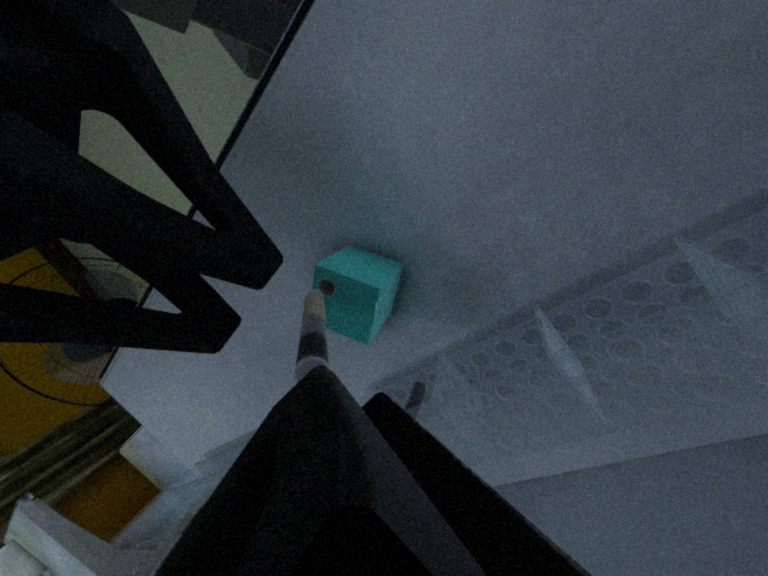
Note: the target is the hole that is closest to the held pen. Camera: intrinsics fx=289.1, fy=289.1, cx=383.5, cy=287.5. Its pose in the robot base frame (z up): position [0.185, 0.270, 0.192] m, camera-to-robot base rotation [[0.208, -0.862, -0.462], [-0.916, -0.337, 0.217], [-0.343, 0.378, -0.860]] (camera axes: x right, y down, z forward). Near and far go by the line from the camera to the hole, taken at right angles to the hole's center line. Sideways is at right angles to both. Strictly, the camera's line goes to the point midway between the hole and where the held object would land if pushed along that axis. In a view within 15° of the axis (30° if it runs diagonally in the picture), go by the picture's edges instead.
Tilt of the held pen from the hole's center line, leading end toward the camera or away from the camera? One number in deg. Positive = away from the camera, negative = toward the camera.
32

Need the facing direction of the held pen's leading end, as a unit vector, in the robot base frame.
[-0.27, 0.49, -0.83]

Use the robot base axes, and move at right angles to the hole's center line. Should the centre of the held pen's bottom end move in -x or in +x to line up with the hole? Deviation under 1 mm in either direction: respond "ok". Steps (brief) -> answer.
Move down in the image ≈ 0.0 mm, along [-0.62, -0.78, 0.00]
Move away from the camera ≈ -0.7 mm, along [-0.78, 0.62, 0.00]
x: 0.0 × -0.62 + -0.7 × -0.78 = 0.5 mm
Answer: ok

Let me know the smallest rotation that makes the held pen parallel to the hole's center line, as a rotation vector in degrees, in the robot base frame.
[-30, -16, 0]

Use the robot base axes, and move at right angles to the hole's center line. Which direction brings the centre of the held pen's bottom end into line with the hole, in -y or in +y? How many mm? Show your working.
Move down in the image ≈ 0.0 mm, along [-0.62, -0.78, 0.00]
Move away from the camera ≈ -0.7 mm, along [-0.78, 0.62, 0.00]
y: 0.0 × -0.78 + -0.7 × 0.62 = -0.4 mm
Answer: -y, 0.4 mm

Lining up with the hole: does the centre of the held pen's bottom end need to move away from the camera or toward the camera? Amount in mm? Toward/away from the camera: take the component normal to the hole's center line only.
Toward, 0.7 mm
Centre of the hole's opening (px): (326, 287)
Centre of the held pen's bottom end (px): (314, 296)
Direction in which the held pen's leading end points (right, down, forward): [-0.22, -0.25, 0.94]
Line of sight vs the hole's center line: 39°
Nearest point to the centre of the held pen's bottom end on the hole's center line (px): (315, 295)
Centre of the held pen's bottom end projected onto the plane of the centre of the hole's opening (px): (325, 287)
